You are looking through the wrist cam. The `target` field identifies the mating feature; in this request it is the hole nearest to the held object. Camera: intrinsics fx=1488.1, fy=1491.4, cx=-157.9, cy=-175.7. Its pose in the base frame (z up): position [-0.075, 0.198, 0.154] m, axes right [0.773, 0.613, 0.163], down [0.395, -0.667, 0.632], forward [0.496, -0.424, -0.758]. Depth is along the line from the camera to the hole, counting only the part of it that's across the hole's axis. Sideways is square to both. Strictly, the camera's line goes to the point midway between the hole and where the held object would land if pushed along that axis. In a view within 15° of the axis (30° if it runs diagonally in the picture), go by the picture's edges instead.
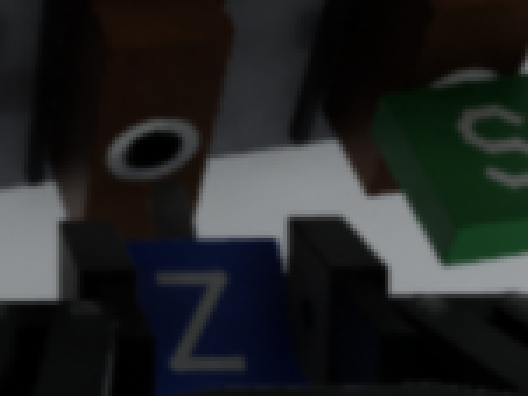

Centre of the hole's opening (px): (153, 149)
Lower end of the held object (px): (165, 185)
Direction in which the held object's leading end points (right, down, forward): [-0.01, -0.71, 0.71]
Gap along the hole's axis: 5.0 mm
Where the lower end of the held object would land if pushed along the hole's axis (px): (154, 157)
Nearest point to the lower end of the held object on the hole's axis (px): (164, 177)
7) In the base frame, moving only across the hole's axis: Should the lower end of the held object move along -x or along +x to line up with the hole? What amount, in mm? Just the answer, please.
-x, 1.6 mm
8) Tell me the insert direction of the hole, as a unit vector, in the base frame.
[0.00, 0.00, -1.00]
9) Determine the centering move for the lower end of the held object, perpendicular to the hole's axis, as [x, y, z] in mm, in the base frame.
[-1.6, 1.3, 0.0]
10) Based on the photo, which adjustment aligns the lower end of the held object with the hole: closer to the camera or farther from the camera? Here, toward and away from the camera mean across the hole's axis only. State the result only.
Closer
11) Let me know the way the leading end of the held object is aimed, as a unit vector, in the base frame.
[0.06, 0.16, -0.98]
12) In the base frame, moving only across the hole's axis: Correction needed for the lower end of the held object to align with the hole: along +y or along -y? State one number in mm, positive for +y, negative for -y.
1.3
